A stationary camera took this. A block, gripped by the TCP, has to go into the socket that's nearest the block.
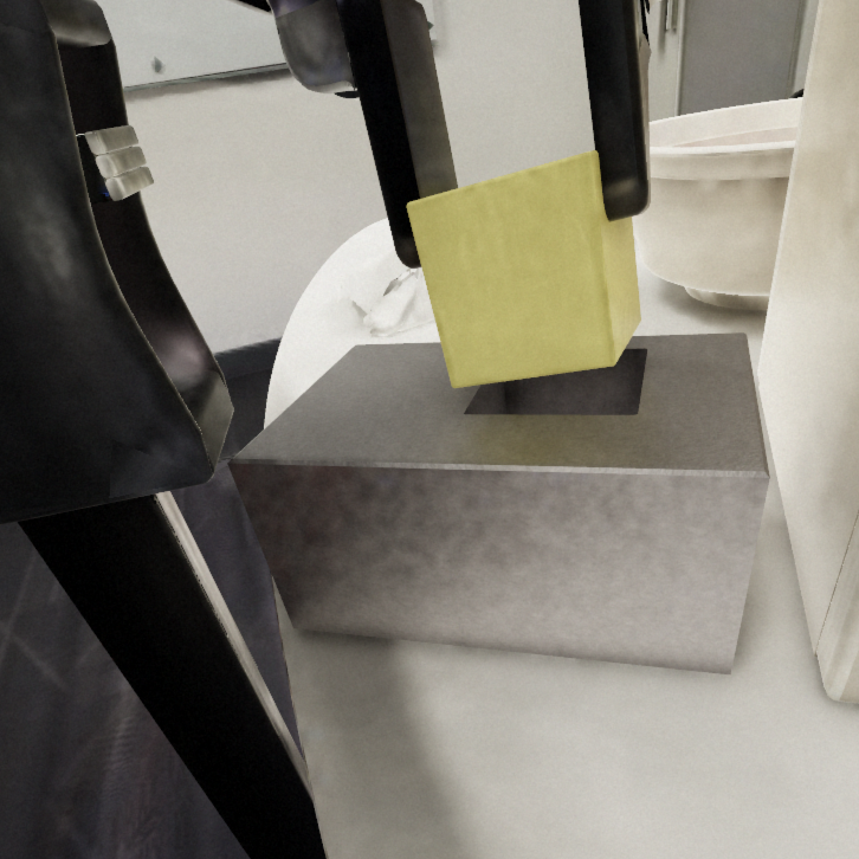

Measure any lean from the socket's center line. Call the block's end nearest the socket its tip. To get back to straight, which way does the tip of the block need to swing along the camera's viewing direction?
Away from the camera
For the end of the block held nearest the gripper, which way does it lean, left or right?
left
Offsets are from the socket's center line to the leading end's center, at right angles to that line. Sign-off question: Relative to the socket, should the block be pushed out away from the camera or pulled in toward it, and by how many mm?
Out away from the camera, 1.2 mm
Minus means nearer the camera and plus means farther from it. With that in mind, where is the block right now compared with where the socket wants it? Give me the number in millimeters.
-1.2 mm
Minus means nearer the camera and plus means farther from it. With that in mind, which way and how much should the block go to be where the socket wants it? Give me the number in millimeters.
+1.2 mm
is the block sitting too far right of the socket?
no
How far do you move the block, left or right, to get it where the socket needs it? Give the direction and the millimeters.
1.8 mm right
